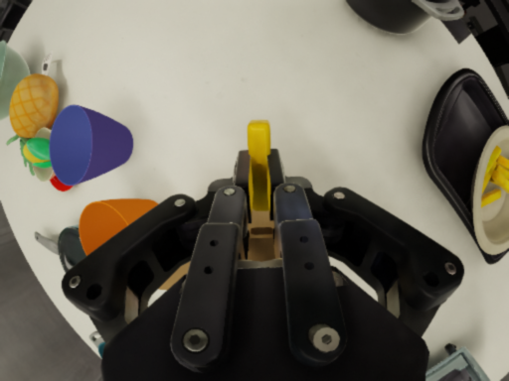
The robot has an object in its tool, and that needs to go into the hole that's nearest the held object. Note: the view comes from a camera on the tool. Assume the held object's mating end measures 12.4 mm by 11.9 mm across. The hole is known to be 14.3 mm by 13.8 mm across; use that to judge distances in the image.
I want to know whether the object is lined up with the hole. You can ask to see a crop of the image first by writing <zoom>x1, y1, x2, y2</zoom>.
<zoom>180, 140, 300, 260</zoom>
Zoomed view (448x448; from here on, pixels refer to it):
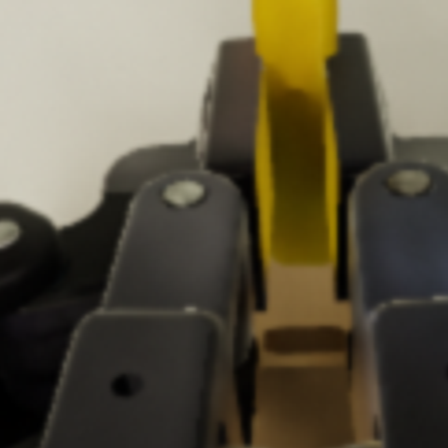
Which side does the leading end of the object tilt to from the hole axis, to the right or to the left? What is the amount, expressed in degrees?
Right, 1.0°
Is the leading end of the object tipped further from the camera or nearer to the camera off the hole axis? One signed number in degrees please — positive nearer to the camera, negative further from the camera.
-21.8
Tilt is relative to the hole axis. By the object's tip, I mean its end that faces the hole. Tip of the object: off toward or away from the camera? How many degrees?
Away, 21.8°
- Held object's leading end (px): (305, 251)
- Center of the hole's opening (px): (305, 339)
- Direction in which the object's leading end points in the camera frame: [0.05, 0.86, 0.51]
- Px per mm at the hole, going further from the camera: 2.0
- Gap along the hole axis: 1.52 cm
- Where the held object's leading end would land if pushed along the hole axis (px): (306, 338)
